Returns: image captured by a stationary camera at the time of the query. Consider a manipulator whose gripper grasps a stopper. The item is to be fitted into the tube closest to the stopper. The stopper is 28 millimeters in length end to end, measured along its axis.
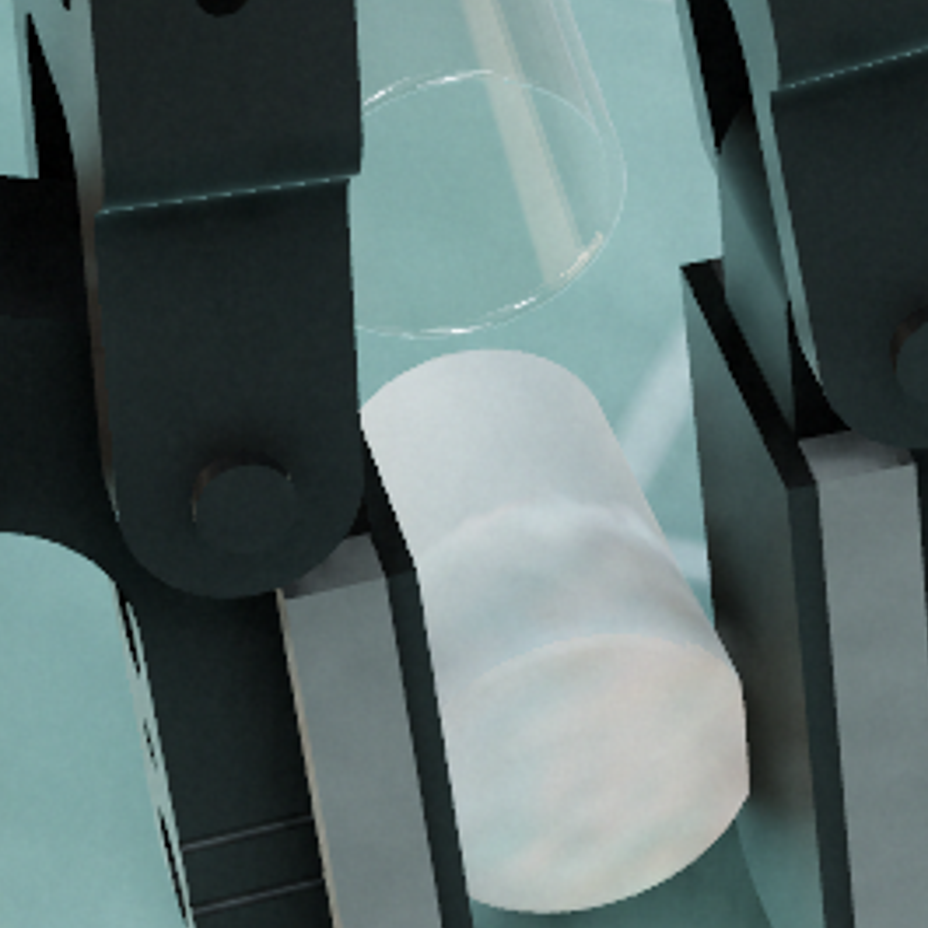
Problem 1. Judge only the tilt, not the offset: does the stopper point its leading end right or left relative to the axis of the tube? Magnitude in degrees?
left, 1°

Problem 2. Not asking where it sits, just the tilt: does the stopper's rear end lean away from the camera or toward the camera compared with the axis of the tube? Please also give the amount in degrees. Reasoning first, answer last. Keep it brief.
If it were straight, the stopper would be seen about 45° from end-on
It's seen about 41° from end-on
Its rear end leans 45 - 41 = 4° toward the camera, so its leading end points away from the camera
Answer: toward, 4°

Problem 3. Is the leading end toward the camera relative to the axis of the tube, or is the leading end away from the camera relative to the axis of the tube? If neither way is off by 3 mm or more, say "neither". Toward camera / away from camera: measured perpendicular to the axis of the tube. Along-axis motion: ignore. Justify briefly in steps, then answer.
Leading end at (468, 455), tube at (455, 208)
Gap along the axis ≈ 9.1 mm
Pushed straight in, it lands at (434, 348)
Its miss has a component of 126.5 px away from the camera
Scale that way ≈ 12.92 px/mm
Offset = 126.5 / 12.92 = 9.8 mm
Answer: away
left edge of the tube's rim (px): (300, 258)
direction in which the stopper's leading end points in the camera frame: [-0.26, -0.63, 0.73]
